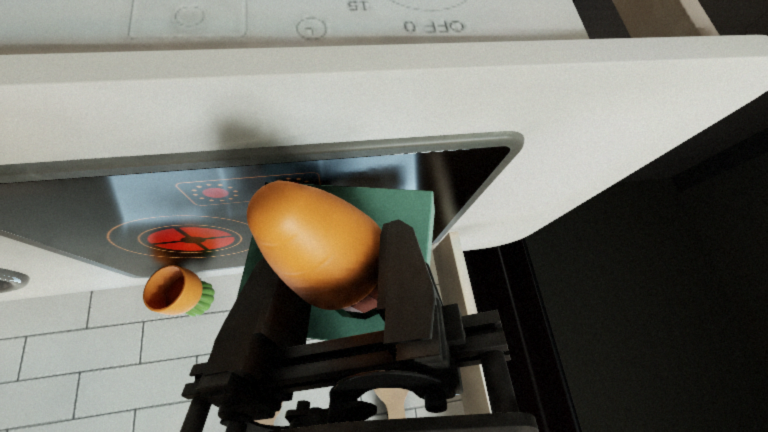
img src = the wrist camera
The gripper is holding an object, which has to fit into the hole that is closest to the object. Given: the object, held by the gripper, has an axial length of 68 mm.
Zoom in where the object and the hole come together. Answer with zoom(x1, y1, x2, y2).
zoom(220, 150, 470, 400)
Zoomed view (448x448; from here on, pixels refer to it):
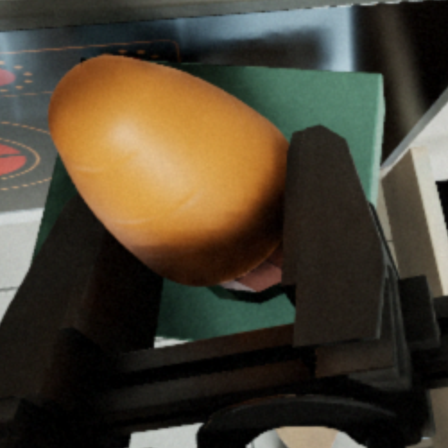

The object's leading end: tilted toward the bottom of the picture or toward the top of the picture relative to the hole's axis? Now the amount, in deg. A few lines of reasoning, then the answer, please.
Leading end at (254, 222)
50 mm back along its center line: (143, 134)
If it were straight, that would be at (183, 173)
The difference has a component of 43.1 px toward the top of the picture
At about 5.99 px/mm, that's 43.1 / 5.99 = 7.2 mm
Its tail end leans asin(7.2 / 50) = 8° that way, so its leading end points toward the bottom of the picture
Answer: 8° down

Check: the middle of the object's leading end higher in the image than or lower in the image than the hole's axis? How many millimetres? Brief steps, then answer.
Leading end at (254, 222), hole at (251, 220)
Gap along the axis ≈ 3.1 mm
Pushed straight in, it lands at (257, 224)
Its miss has a component of 3.9 px toward the bottom of the picture
Scale that way ≈ 4.19 px/mm
Offset = 3.9 / 4.19 = 0.9 mm
Answer: 0.9 mm lower

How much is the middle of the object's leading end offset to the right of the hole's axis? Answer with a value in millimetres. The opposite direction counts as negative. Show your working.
Leading end at (254, 222), hole at (251, 220)
Gap along the axis ≈ 3.1 mm
Pushed straight in, it lands at (257, 224)
Its miss has a component of 5.9 px to the right
Scale that way ≈ 4.08 px/mm
Offset = 5.9 / 4.08 = 1.4 mm
Answer: 1.4

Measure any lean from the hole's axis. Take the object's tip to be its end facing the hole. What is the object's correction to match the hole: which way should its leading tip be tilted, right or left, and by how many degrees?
Left, 9 degrees

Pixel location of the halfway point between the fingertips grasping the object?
(223, 187)

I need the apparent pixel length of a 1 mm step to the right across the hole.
4.1

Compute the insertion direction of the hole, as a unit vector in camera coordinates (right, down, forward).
[0.16, 0.31, 0.94]

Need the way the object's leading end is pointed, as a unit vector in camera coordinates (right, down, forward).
[0.31, 0.43, 0.85]

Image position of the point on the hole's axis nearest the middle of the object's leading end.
(248, 218)
